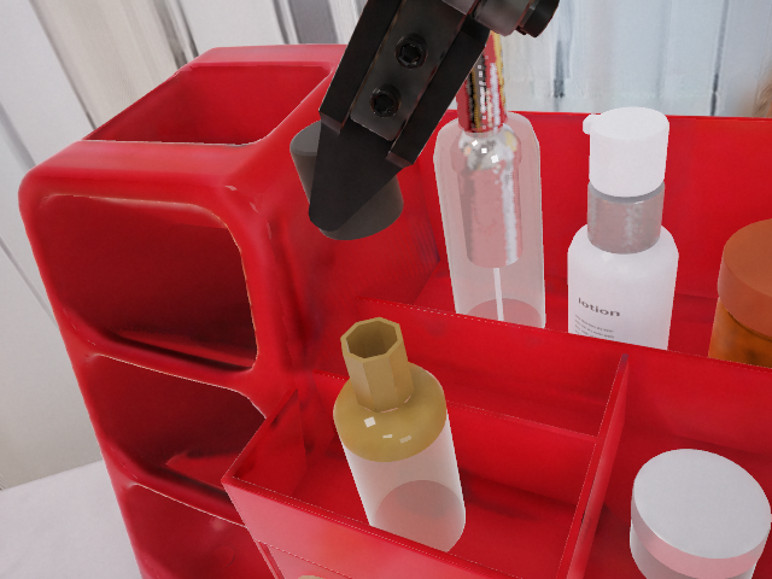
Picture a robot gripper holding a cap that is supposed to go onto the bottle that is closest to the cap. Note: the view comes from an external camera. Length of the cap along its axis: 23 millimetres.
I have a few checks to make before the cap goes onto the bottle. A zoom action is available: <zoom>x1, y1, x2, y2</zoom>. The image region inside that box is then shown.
<zoom>260, 150, 520, 410</zoom>
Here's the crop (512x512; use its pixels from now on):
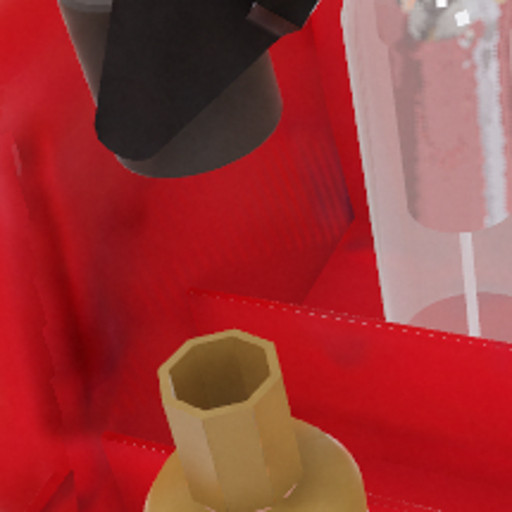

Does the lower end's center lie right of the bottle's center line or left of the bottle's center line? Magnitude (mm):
Right, 5.1 mm

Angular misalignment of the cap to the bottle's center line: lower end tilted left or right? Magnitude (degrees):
Right, 3.9 degrees

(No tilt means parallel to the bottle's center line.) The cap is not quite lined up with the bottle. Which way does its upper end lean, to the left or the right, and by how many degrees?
To the left, 3.9°

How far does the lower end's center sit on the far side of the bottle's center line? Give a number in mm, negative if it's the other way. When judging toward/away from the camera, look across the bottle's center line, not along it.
8.5

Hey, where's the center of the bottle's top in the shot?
(219, 372)

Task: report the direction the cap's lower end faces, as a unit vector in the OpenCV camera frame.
[0.25, 0.77, 0.59]

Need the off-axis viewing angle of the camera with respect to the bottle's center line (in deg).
48.2 degrees

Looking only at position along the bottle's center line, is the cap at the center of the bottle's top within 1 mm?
No

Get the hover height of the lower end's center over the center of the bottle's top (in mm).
32.5 mm

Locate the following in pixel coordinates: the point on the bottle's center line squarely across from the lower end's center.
(167, 177)

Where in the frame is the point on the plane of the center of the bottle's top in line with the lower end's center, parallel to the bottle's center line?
(245, 324)
